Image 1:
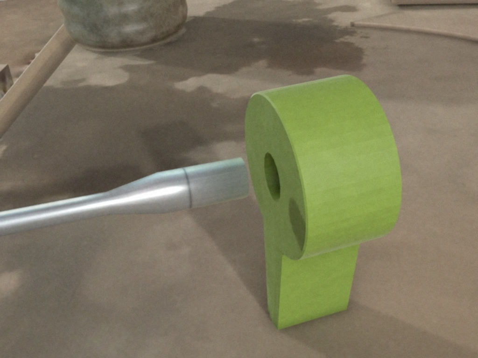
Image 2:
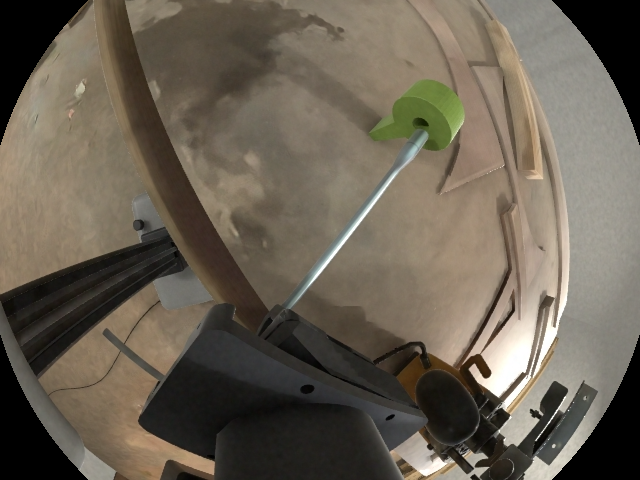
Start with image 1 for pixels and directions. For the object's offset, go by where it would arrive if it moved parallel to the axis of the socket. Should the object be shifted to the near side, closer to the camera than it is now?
No
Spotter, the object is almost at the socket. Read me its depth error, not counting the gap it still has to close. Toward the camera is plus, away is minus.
+7 mm
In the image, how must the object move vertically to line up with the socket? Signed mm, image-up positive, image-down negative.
-2 mm
